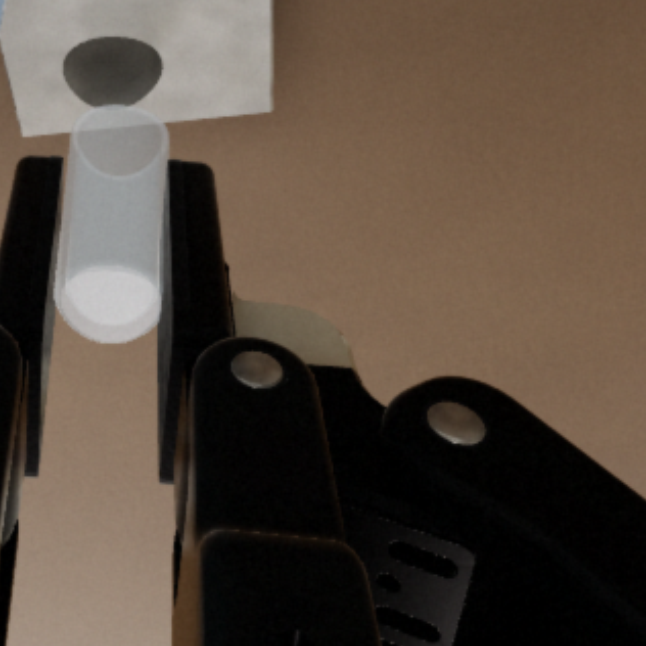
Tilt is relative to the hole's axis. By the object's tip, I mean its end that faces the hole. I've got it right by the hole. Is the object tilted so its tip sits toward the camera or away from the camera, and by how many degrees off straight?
Tip away from the camera, 8°
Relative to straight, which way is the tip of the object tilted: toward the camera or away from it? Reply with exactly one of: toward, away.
away
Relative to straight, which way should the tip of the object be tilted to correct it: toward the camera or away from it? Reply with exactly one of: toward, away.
toward
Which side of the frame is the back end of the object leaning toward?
Left
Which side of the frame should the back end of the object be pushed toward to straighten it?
Right
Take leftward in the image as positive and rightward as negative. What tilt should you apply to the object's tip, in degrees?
4°
